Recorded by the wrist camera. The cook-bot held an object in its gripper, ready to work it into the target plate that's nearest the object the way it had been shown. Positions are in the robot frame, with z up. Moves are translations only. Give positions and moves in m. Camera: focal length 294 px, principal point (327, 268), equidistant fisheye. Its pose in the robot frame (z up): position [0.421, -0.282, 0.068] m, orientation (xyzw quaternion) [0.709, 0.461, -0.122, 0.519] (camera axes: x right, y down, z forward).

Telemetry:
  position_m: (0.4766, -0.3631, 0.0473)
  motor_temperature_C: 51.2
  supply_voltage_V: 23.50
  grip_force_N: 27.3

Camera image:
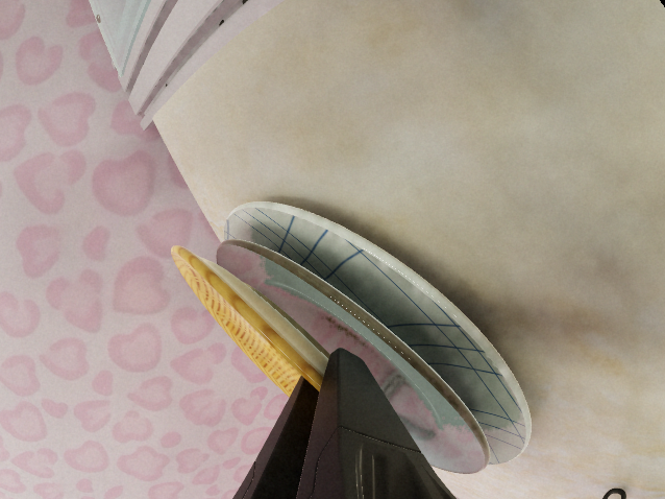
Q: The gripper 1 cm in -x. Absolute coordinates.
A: (0.4666, -0.3631, 0.0473)

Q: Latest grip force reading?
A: 27.3 N
